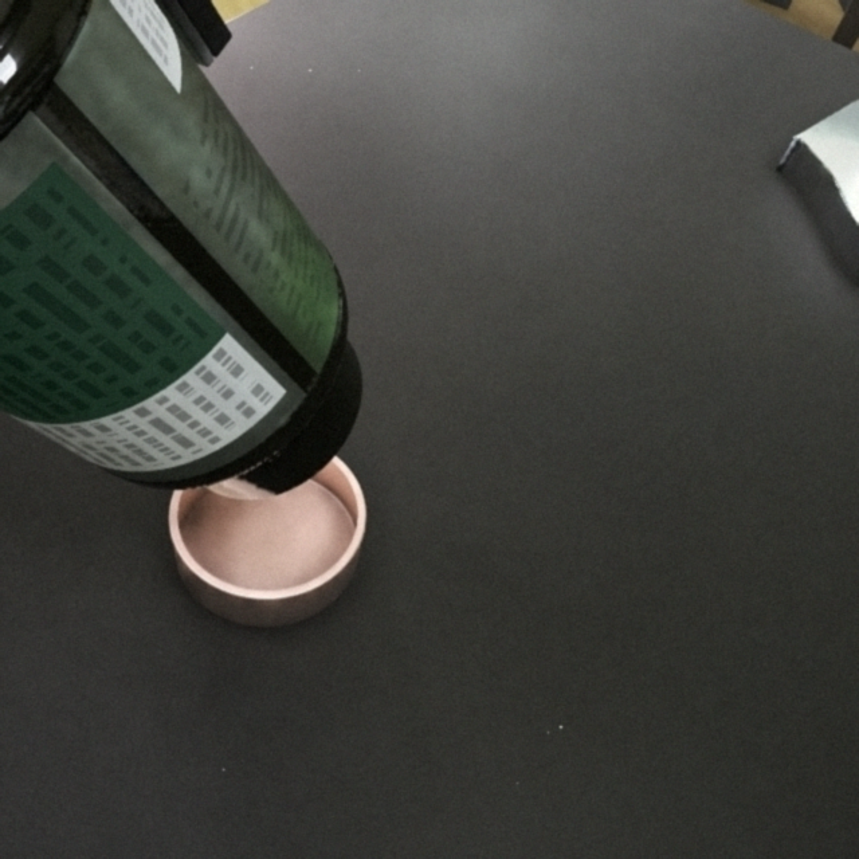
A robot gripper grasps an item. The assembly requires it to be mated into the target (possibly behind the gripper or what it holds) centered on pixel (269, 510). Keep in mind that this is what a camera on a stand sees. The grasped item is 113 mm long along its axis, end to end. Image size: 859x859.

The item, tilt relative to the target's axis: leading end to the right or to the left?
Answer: Right
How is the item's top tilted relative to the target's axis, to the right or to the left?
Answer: Left
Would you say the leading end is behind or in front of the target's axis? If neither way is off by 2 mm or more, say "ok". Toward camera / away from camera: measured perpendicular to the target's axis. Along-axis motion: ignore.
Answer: ok
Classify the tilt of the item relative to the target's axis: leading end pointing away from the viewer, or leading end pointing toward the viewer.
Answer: Away
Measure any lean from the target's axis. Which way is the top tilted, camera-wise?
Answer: Toward the camera.
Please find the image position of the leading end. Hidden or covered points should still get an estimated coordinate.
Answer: (267, 403)
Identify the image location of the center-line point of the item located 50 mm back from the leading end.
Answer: (143, 288)
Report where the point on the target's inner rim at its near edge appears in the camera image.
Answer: (269, 591)
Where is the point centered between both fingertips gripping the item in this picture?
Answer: (64, 215)
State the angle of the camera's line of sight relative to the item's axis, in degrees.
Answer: 38.1°
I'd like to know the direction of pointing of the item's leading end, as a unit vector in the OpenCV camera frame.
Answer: [0.30, 0.40, 0.87]
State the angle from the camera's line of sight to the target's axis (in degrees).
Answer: 32.1°
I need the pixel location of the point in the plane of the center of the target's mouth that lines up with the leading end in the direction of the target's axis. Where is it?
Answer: (267, 511)
